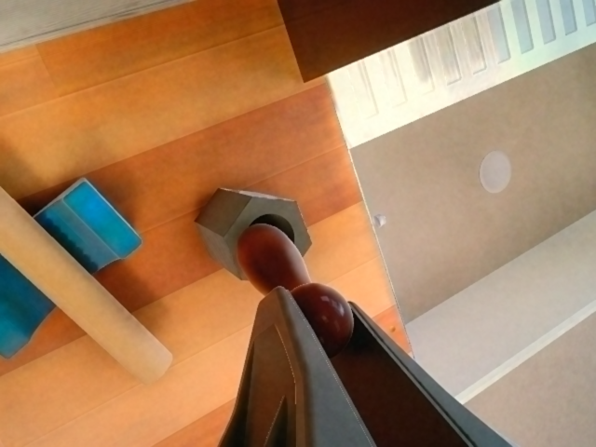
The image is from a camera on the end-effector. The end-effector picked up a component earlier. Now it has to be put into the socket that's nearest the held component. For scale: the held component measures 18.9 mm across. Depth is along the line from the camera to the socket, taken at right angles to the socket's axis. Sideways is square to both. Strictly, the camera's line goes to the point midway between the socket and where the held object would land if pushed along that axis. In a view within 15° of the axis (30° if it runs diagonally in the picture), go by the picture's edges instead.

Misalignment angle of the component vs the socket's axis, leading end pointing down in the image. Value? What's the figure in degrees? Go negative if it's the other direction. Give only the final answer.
-9
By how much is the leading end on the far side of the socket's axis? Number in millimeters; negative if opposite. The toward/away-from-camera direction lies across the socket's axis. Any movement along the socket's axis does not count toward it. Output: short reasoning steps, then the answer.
Leading end at (259, 246), socket at (269, 240)
Gap along the axis ≈ 3.8 mm
Pushed straight in, it lands at (255, 244)
Its miss has a component of 11.1 px towards the camera
Scale that way ≈ 2.54 px/mm
Offset = 11.1 / 2.54 = 4.4 mm
=> -4.4
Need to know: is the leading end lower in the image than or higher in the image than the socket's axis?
lower
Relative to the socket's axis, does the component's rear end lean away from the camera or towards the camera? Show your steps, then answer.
Leading end at (259, 246)
50 mm back along its center line: (299, 299)
If it were straight, that would be at (323, 277)
The difference has a component of 11.6 px towards the camera
At about 3.27 px/mm, that's 11.6 / 3.27 = 3.5 mm
Its rear end leans asin(3.5 / 50) = 4° that way, so its leading end points away from the camera
=> towards
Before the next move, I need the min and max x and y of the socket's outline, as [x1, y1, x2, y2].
[244, 213, 294, 267]
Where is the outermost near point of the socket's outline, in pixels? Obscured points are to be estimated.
(246, 229)
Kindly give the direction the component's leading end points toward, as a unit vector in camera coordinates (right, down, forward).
[-0.28, -0.24, 0.93]
